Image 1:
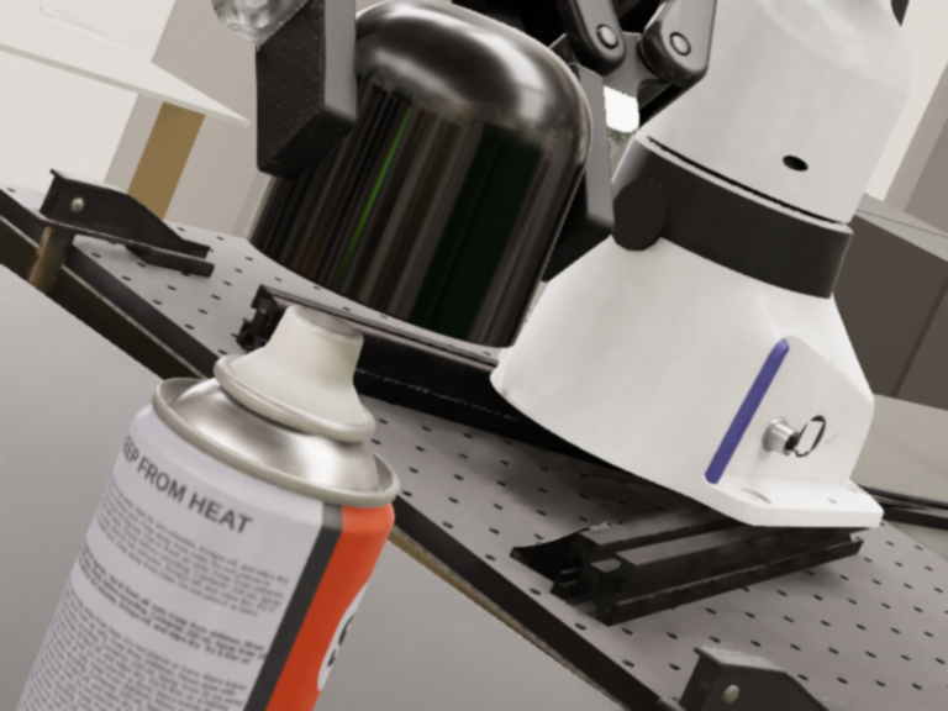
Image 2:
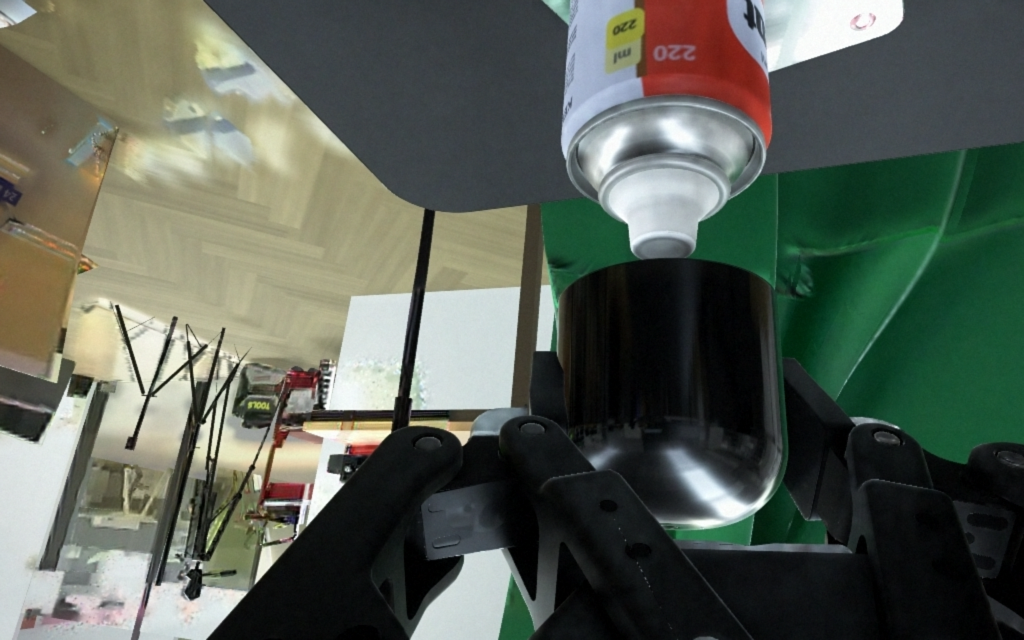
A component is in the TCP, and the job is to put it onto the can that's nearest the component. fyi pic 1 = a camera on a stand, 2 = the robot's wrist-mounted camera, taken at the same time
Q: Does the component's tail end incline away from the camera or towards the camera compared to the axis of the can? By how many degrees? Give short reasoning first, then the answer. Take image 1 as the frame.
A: If it were straight, the component would be seen about 80° from end-on
It's seen about 82° from end-on
Its tail end leans 82 - 80 = 2° away from the camera, so its leading end points towards the camera
=> away, 2 deg

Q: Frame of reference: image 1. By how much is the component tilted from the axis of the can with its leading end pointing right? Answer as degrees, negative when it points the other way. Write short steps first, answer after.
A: Leading end at [380, 289]
50 mm back along its center line: [484, 35]
If it were straight, that would be at [486, 36]
The difference has a component of 2.5 px left
At about 5.57 px/mm, that's 2.5 / 5.57 = 0.4 mm
Its tail end leans asin(0.4 / 50) = 0° that way
=> 0

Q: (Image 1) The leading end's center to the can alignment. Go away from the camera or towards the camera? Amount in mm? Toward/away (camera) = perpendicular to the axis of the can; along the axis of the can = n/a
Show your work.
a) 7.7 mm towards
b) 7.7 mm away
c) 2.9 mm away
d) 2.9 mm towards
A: Image 1: leading end at [380, 289], can at [326, 320]
Image 2: leading end at [663, 307], can at [662, 250]
Let g be the gap along the axis, d the offset away from image 1's camera, and s the offset to the right in image 1
s ≈ 6.8 mm
In image 1 it looks 9.1 mm out along the axis: 0.98 g + 0.2 d = 9.1
In image 2 it looks 0.3 mm across the axis (right is positive): 0.64 d + 0.77 s = 0.3
Solving: g = 10.9 mm, d = -7.7 mm
=> b

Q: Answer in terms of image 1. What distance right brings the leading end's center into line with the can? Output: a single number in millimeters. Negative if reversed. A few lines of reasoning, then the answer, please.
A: Leading end at [380, 289], can at [326, 320]
Gap along the axis ≈ 10.9 mm
Pushed straight on, it lands at [357, 343]
Its miss has a component of 36.8 px right
Scale that way ≈ 5.39 px/mm
Offset = 36.8 / 5.39 = 6.8 mm
=> -6.8
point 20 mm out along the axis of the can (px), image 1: [367, 223]
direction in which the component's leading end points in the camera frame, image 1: [-0.38, 0.91, 0.15]
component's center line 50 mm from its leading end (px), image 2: [668, 512]
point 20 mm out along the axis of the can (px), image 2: [662, 327]
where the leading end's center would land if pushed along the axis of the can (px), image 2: [663, 268]
